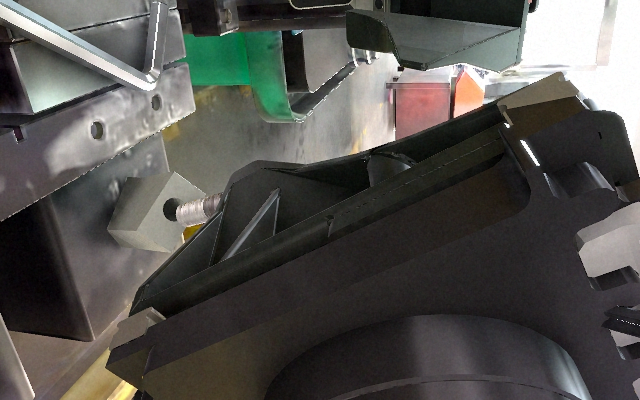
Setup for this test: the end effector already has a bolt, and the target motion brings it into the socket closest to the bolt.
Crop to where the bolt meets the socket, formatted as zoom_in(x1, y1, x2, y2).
zoom_in(130, 170, 250, 290)
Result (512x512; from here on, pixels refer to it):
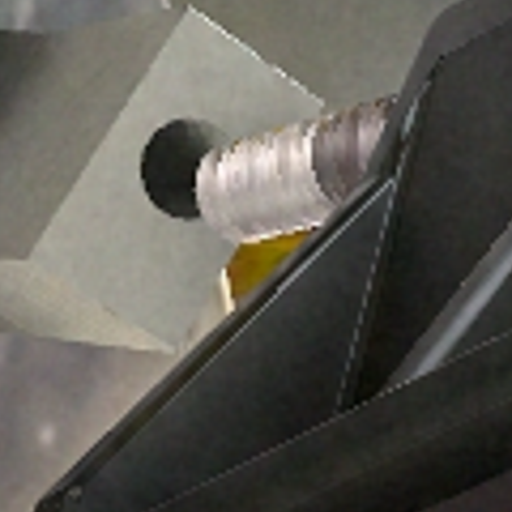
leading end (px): [231, 194]
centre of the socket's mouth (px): [190, 168]
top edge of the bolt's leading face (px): [224, 143]
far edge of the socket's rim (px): [240, 167]
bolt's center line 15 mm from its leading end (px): [335, 166]
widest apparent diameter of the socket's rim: 104 px
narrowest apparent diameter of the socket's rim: 98 px
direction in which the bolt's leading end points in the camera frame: [-0.79, 0.19, 0.58]
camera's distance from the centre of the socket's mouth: 23.4 cm
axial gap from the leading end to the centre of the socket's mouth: 21.0 mm
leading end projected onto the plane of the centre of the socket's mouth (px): [147, 196]

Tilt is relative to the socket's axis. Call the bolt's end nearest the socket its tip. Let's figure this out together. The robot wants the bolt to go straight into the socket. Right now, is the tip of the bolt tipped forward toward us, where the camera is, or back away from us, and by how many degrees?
Forward toward us, 15 degrees.

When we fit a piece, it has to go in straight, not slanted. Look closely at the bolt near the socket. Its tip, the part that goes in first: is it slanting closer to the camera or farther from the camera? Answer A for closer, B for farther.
A

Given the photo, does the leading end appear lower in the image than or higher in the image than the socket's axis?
lower

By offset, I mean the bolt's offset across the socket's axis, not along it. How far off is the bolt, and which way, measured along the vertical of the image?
2.7 mm toward the bottom

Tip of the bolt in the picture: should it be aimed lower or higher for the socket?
higher

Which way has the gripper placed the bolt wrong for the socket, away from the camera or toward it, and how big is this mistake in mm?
Toward the camera, 4.7 mm.

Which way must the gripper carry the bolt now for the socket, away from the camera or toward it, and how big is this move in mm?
Away from the camera, 4.7 mm.
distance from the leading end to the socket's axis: 5.4 mm
